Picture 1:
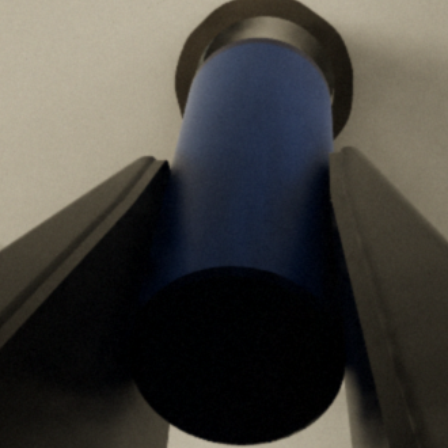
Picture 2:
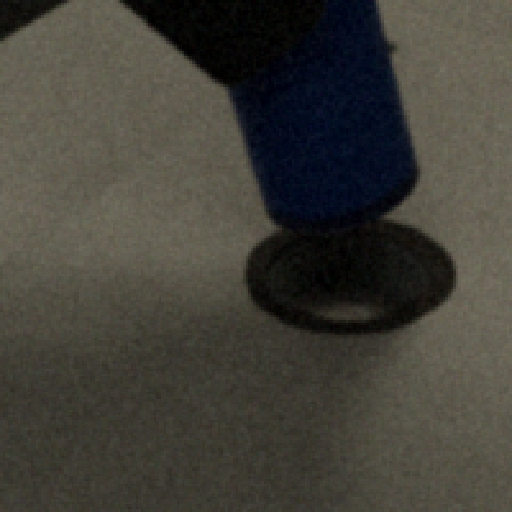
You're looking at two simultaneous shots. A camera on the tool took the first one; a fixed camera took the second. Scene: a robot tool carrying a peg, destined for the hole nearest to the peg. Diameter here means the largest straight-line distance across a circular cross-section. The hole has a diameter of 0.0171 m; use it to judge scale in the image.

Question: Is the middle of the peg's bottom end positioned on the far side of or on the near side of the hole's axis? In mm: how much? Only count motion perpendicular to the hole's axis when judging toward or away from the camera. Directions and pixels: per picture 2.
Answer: 0.0 mm

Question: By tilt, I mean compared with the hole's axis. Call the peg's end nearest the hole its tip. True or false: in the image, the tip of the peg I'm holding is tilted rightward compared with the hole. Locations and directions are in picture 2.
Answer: True

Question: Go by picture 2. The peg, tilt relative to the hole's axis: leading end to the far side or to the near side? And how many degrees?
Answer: near side, 1 degree

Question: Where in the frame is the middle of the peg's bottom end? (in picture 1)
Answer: (259, 103)

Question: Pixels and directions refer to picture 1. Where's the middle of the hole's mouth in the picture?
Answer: (263, 86)

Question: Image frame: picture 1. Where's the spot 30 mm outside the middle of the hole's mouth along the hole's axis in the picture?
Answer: (247, 130)

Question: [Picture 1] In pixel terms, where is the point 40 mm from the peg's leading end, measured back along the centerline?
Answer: (240, 290)

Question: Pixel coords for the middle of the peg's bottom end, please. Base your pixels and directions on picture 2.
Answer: (342, 192)

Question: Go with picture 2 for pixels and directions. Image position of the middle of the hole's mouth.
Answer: (347, 272)

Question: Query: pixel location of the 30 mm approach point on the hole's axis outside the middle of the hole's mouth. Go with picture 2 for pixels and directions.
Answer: (347, 11)

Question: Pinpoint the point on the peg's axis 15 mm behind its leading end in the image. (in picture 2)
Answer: (306, 62)

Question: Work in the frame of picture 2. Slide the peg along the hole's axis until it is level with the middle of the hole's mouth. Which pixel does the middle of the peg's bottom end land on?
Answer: (342, 272)

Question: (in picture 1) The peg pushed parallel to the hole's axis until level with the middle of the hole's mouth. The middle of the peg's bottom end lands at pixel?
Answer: (264, 90)

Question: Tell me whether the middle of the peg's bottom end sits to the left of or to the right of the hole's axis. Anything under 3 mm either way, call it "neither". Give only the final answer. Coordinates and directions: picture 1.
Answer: neither
